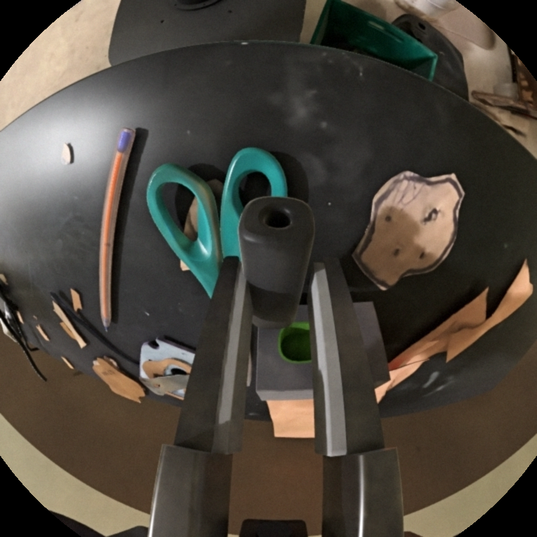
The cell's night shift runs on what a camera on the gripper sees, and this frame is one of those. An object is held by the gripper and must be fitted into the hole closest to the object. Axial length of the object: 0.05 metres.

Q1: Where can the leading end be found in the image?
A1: (272,309)
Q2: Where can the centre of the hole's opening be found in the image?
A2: (302,341)
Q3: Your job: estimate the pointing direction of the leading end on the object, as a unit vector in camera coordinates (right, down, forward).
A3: [-0.02, 0.57, 0.82]
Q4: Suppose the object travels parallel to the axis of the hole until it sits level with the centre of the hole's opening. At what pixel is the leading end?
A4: (274,328)
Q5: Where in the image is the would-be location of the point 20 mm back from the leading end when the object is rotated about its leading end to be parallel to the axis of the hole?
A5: (270,278)
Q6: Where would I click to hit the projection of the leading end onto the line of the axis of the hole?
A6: (306,325)
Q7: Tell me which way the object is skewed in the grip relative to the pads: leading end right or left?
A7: left
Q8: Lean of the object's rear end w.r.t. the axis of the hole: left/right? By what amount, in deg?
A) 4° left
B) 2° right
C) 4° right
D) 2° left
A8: C
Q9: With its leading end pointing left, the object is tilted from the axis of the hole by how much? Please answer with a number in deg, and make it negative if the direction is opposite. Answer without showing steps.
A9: 4
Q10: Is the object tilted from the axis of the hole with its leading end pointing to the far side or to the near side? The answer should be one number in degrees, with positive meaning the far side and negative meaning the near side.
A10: 5
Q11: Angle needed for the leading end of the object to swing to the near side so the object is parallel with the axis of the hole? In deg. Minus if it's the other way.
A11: 5
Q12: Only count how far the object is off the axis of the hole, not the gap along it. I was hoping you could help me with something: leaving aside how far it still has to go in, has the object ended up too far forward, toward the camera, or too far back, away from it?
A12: back
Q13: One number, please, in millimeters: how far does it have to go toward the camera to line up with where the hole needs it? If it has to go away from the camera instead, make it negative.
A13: +5.9 mm
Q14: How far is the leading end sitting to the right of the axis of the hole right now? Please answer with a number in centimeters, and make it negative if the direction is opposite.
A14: -1.34
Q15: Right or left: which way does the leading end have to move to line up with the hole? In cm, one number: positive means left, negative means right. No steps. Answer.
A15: -1.34
